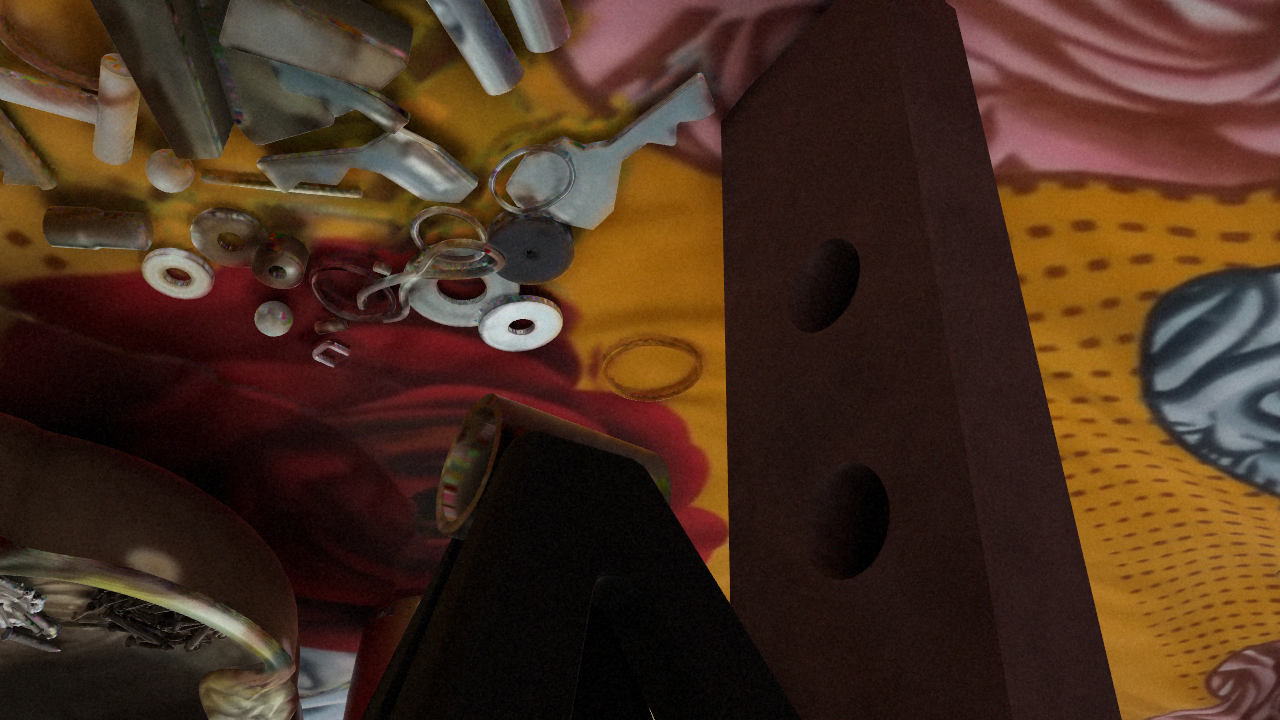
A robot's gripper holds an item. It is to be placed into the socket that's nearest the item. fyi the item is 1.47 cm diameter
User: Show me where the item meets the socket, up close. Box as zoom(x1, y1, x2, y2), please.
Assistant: zoom(350, 110, 960, 720)
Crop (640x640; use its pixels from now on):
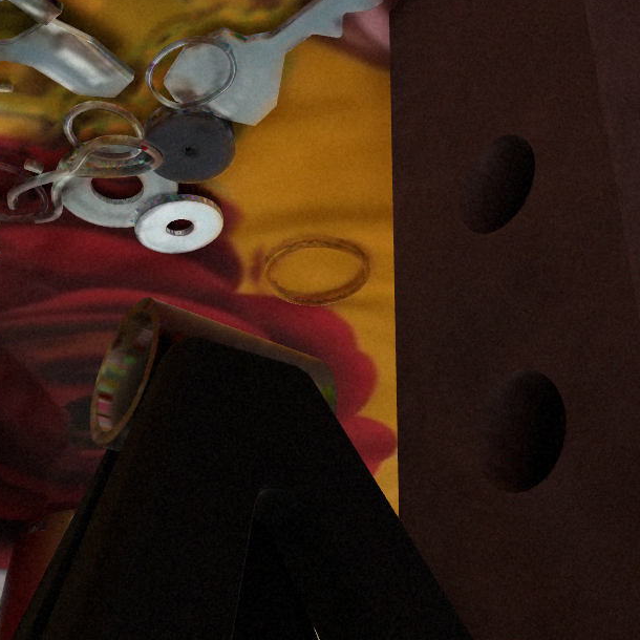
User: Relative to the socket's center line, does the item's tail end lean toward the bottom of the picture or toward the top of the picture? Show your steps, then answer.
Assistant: Leading end at (296, 424)
10 mm back along its center line: (214, 398)
If it were straight, that would be at (212, 404)
The difference has a component of 5.9 px toward the top of the picture
At about 10.09 px/mm, that's 5.9 / 10.09 = 0.6 mm
Its tail end leans asin(0.6 / 10) = 3° that way, so its leading end points toward the bottom of the picture
Answer: Up
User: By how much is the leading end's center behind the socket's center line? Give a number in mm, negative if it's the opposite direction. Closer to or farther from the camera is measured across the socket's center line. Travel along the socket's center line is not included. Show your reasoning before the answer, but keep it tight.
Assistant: Leading end at (296, 424), socket at (517, 429)
Gap along the axis ≈ 34.0 mm
Pushed straight in, it lands at (525, 480)
Its miss has a component of 18.4 px toward the viewer
Scale that way ≈ 5.79 px/mm
Offset = 18.4 / 5.79 = 3.2 mm
Answer: -3.2
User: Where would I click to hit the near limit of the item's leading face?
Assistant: (331, 436)
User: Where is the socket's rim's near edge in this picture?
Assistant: (564, 440)
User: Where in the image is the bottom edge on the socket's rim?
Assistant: (504, 491)
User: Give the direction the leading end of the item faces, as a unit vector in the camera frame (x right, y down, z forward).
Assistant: [0.82, 0.35, 0.45]
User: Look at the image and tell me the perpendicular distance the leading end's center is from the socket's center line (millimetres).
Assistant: 6.7 mm
